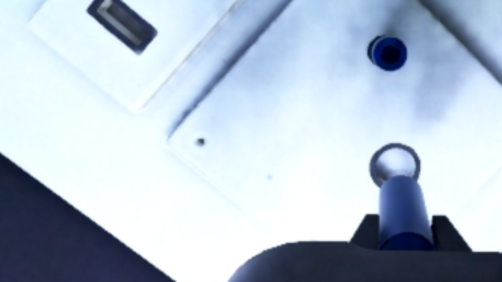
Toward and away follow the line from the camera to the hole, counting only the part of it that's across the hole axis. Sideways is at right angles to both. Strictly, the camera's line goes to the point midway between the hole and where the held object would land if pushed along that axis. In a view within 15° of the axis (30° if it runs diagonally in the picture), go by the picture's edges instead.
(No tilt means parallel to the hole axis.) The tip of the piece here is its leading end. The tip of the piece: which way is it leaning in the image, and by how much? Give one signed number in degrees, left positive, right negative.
-7°

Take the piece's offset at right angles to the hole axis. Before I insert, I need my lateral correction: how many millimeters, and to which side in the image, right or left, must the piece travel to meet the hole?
3 mm, right
